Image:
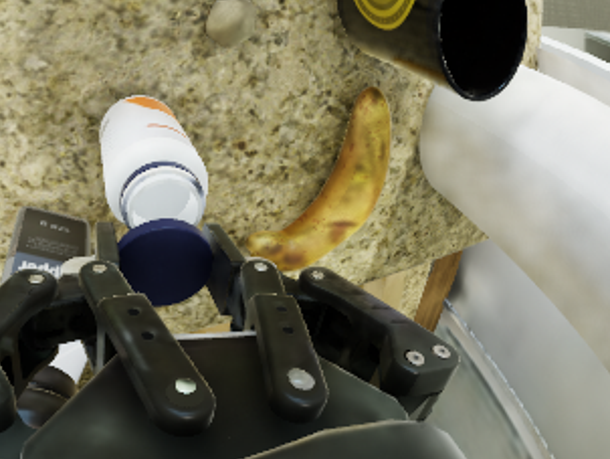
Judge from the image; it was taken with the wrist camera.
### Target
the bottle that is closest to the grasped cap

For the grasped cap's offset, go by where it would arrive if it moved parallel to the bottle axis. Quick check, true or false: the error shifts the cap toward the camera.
False

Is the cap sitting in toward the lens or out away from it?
out

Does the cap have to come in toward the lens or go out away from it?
in

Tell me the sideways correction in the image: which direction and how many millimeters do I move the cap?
Right, 7 mm

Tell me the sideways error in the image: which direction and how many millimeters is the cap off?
Left, 7 mm
